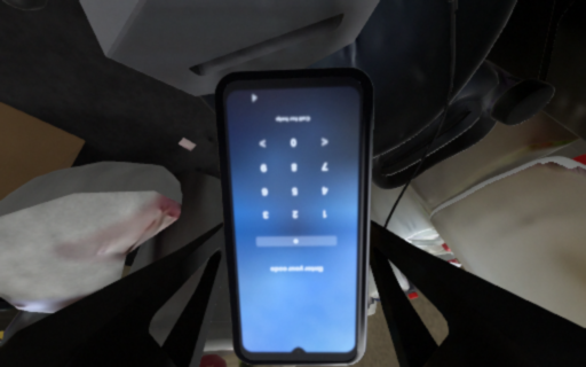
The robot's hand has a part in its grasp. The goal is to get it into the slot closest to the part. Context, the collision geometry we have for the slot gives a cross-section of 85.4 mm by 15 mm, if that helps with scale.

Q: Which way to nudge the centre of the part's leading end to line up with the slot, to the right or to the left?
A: Left
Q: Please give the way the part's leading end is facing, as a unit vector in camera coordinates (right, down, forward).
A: [-0.03, -0.99, -0.13]
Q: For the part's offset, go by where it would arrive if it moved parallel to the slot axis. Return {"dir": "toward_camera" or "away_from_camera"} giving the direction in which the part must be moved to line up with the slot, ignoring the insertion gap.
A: {"dir": "away_from_camera"}
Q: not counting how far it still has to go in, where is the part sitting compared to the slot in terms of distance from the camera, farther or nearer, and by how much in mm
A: nearer, 9 mm
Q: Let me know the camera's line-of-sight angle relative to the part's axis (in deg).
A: 67 degrees
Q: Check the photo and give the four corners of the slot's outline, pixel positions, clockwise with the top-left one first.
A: (187, 68), (345, 12), (338, 29), (200, 77)
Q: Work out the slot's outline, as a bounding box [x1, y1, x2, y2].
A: [187, 12, 345, 77]
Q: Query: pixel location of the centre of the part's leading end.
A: (292, 72)
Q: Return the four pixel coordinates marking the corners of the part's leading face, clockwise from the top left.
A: (225, 70), (360, 64), (354, 73), (232, 78)
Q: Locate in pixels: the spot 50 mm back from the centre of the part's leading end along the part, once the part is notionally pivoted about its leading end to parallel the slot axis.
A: (318, 164)
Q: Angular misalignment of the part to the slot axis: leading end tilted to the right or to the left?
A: Right
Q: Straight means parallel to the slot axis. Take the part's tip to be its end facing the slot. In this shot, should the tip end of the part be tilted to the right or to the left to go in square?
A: It should be tilted to the left.
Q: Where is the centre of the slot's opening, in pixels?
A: (266, 47)
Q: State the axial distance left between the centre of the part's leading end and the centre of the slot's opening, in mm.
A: 19 mm
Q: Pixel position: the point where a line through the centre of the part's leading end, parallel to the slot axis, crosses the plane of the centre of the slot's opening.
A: (281, 32)
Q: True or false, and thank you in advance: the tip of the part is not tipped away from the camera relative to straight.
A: False
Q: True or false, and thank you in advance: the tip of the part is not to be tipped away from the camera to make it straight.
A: True
